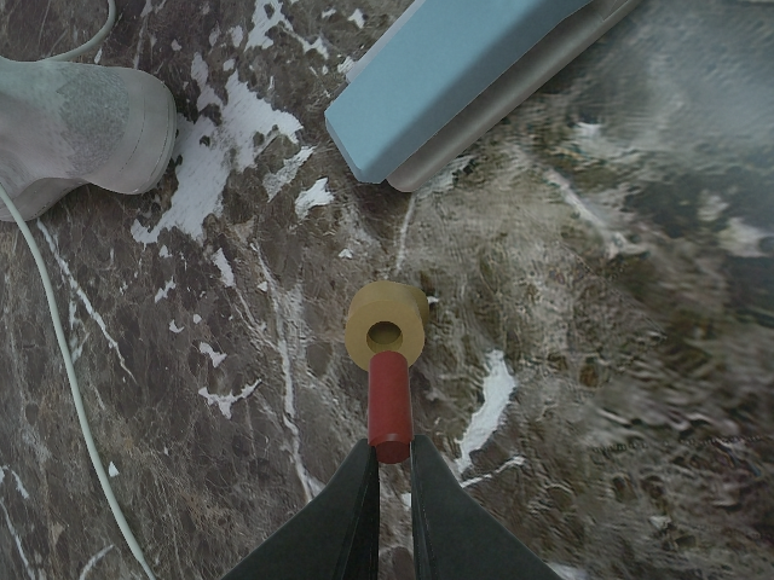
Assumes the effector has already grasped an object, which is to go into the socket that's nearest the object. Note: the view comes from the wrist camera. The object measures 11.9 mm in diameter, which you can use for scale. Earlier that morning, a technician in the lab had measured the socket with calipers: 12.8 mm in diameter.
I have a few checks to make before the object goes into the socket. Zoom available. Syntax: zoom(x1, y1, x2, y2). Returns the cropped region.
zoom(310, 270, 510, 470)
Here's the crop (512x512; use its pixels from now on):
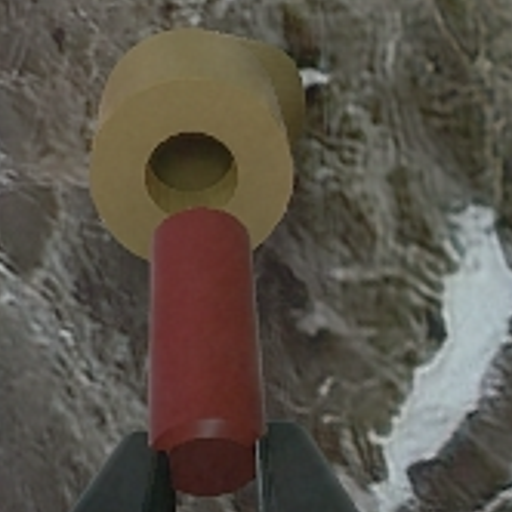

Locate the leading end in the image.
(200, 237)

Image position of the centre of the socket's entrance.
(191, 176)

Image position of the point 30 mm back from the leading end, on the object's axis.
(208, 450)

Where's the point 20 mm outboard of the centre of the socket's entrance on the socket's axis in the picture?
(194, 234)

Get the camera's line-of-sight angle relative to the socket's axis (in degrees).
20°

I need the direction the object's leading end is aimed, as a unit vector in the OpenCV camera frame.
[-0.02, -0.58, 0.81]

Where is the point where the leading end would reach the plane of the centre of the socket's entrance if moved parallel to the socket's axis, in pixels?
(197, 174)

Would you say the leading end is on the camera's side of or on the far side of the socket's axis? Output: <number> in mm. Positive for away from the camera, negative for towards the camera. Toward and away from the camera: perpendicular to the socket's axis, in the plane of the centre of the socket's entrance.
-0.2

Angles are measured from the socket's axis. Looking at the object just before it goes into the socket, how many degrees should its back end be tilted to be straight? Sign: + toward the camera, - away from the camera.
+21°
